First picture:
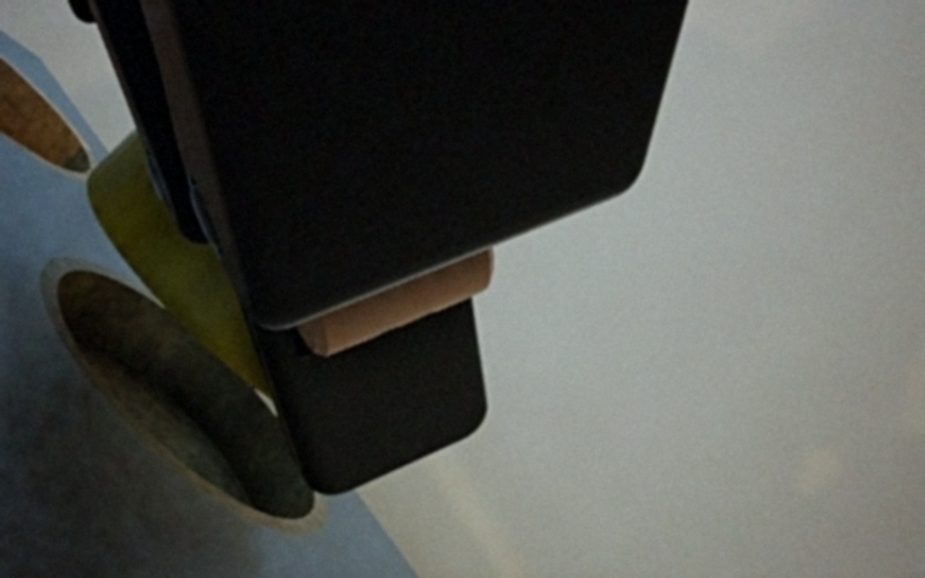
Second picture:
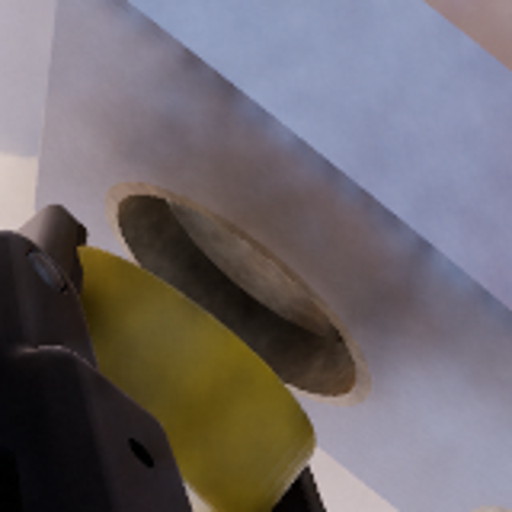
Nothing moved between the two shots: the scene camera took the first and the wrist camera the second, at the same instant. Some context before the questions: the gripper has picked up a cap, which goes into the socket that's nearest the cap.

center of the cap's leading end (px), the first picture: (220, 306)
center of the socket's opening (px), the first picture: (194, 390)
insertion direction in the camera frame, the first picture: [-0.72, 0.69, 0.04]
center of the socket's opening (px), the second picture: (231, 300)
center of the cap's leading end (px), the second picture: (190, 350)
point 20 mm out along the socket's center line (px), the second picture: (142, 407)
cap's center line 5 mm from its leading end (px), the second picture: (166, 379)
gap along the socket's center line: 1.2 cm
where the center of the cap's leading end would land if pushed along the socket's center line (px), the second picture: (245, 284)
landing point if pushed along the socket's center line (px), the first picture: (149, 375)

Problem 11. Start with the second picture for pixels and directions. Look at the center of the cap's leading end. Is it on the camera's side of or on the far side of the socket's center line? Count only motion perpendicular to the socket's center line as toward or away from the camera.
camera's side

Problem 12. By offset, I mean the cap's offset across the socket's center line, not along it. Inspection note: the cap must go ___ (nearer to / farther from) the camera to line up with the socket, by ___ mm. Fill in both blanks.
Farther from, 9 mm

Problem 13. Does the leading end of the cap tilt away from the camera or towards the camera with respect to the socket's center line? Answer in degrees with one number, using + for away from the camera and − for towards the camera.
-0.3

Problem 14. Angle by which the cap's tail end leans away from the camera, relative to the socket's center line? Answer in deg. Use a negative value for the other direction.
0.3

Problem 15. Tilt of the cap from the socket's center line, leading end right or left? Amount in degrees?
right, 0.4°

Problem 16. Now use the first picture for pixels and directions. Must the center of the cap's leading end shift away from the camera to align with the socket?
yes

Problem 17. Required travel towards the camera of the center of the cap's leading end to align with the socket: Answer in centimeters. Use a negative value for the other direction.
-0.8
